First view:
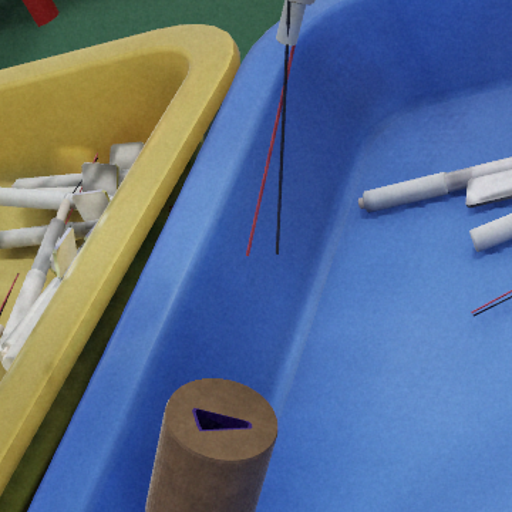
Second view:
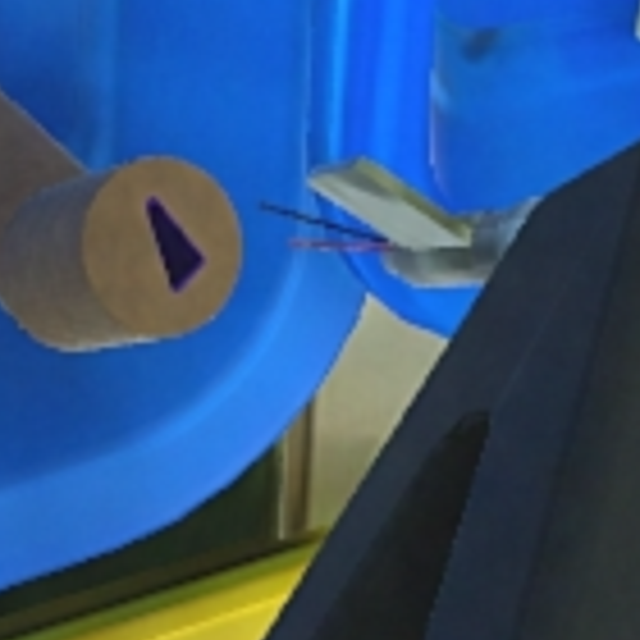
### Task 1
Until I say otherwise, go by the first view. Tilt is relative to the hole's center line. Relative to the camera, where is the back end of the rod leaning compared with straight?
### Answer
Away from the camera

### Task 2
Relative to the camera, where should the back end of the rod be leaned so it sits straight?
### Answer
Toward the camera

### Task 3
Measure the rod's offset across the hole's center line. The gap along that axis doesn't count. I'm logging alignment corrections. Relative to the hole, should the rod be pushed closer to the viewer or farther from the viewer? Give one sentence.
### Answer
It should be pushed closer to the viewer.

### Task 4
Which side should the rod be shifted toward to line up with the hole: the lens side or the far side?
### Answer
the lens side

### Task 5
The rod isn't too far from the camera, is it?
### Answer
Yes, it is.
